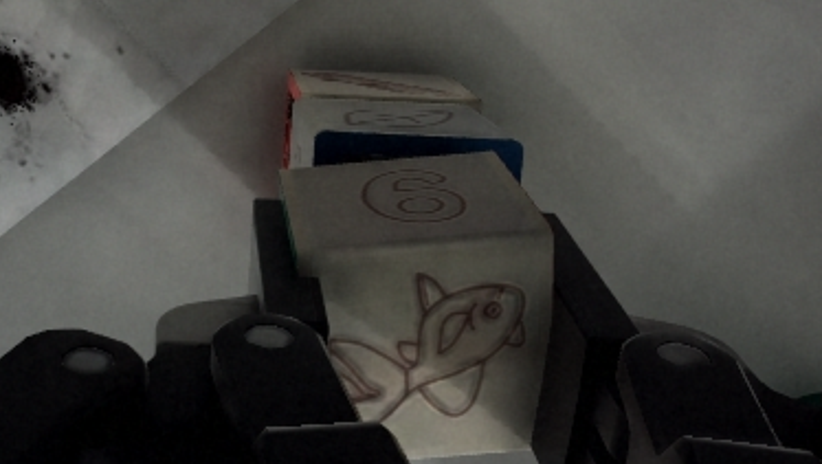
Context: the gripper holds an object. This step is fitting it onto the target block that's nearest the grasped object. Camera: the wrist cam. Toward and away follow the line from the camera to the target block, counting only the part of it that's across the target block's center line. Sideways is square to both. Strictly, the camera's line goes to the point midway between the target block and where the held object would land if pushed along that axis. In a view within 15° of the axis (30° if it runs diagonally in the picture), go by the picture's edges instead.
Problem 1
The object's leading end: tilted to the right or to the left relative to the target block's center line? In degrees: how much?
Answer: 3.2° right
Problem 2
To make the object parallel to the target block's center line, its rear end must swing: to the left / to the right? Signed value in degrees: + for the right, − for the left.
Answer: +3.2
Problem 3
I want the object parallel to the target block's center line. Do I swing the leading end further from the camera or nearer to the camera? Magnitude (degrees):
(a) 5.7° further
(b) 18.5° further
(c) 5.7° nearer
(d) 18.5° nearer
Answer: a
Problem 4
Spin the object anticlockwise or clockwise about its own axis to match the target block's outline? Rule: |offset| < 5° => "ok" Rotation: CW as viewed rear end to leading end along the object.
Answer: Clockwise
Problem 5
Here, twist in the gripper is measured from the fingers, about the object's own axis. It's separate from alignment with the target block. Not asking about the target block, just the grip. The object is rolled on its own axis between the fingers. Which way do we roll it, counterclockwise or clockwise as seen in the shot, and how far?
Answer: Clockwise, 7.6°
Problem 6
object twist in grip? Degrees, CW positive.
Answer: -7.6°
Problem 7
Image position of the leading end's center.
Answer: (388, 255)
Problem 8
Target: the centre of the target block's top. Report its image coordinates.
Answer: (411, 235)
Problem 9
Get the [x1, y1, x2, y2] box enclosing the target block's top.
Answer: [300, 130, 527, 336]
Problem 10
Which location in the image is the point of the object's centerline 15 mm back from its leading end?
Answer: (406, 301)
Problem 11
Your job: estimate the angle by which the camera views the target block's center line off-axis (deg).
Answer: 19.1
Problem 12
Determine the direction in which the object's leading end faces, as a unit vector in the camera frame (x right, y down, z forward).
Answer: [0.01, -0.33, 0.94]
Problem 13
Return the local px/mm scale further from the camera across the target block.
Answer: 6.6
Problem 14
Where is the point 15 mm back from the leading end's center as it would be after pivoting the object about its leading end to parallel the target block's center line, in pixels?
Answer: (407, 289)
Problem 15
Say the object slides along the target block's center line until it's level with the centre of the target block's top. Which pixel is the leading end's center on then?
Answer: (386, 252)
